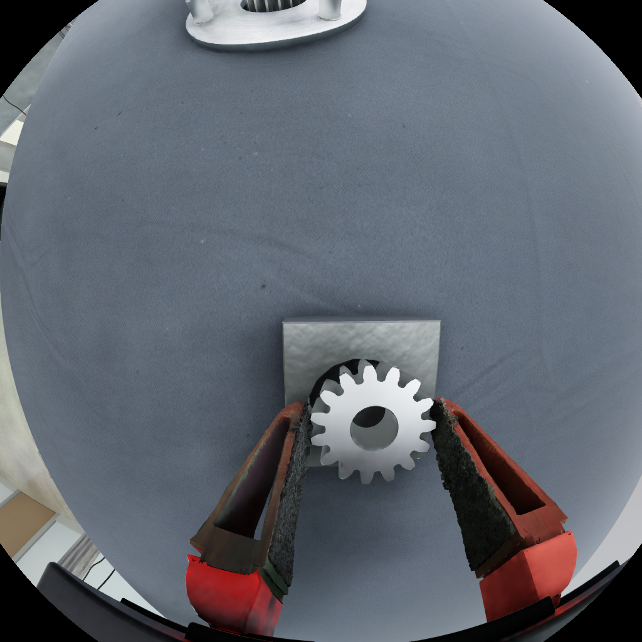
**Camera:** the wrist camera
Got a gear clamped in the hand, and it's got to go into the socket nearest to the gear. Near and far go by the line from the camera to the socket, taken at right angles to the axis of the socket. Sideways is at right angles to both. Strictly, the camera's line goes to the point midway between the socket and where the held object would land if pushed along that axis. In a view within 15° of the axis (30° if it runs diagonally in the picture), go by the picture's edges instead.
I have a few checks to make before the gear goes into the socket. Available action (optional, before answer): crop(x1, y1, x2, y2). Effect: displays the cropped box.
crop(270, 300, 480, 510)
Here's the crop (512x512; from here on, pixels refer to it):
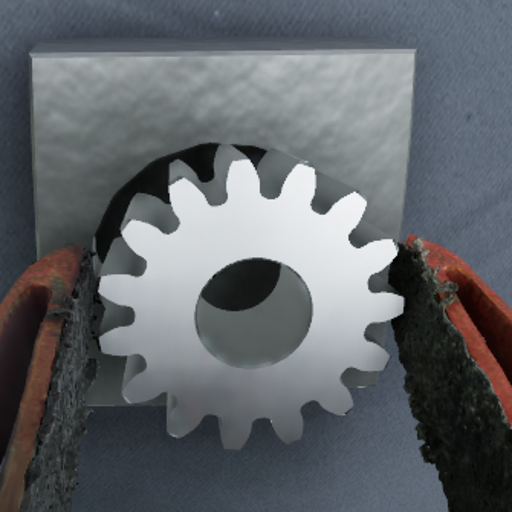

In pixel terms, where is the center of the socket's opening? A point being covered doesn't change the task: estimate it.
(215, 260)

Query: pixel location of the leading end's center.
(236, 268)

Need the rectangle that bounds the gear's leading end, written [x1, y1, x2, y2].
[111, 144, 357, 381]

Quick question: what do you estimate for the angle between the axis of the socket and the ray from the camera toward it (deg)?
27

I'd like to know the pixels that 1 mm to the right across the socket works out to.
5.7

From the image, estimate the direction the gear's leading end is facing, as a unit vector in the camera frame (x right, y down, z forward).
[0.07, 0.08, 0.99]

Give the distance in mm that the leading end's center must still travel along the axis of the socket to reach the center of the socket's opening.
6 mm

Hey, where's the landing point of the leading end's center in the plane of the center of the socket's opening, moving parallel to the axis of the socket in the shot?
(230, 254)

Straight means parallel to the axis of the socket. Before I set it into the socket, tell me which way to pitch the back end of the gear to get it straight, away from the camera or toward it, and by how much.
Away from the camera by 12°

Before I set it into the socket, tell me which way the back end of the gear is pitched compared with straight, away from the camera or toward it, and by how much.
Toward the camera by 12°

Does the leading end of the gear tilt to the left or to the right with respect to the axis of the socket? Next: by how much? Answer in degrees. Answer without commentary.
0 deg

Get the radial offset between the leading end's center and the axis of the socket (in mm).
3
